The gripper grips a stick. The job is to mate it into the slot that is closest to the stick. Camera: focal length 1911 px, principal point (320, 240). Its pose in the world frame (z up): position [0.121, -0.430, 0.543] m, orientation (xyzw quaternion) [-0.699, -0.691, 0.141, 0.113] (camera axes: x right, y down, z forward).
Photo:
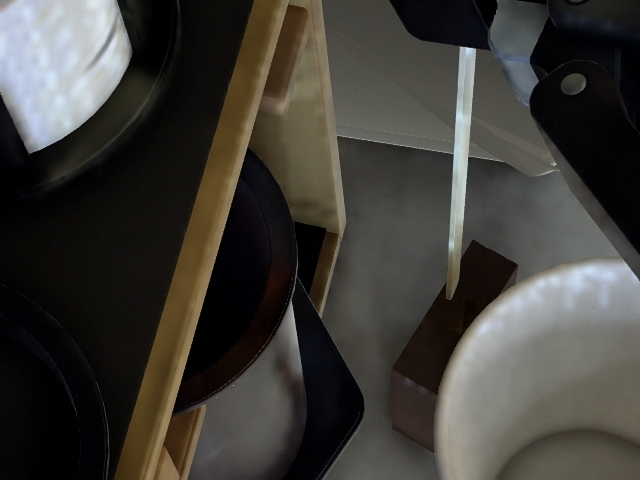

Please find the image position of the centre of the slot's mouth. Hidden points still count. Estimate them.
(463, 315)

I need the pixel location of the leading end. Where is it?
(452, 290)

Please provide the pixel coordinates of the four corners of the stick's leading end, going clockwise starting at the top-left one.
(454, 278), (459, 280), (450, 302), (445, 300)

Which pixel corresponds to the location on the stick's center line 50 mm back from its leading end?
(456, 221)

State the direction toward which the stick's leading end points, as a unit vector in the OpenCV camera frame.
[0.04, 0.35, 0.93]

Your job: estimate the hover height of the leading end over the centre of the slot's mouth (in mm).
9 mm

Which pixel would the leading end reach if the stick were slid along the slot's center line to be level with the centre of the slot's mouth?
(451, 301)

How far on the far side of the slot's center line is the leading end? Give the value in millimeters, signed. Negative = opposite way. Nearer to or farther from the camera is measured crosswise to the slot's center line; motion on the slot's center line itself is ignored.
4

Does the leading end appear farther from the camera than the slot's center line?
yes

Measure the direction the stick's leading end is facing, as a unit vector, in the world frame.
[0.00, 0.00, -1.00]

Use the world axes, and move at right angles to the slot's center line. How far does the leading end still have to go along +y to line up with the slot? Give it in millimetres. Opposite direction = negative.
3

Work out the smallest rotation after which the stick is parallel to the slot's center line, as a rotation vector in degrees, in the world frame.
[0, 0, 0]

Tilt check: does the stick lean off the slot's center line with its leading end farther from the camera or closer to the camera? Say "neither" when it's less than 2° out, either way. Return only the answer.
neither

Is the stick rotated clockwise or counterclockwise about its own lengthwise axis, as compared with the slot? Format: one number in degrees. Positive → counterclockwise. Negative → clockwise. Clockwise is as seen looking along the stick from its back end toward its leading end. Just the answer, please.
10

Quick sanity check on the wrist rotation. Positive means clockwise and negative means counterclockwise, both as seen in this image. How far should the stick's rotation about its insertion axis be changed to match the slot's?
10°

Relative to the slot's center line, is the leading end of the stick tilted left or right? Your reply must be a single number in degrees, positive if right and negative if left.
0

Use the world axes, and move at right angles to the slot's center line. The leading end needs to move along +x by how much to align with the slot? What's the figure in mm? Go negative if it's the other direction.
4

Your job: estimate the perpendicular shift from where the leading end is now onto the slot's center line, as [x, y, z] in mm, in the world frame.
[4.1, 3.1, 0.0]
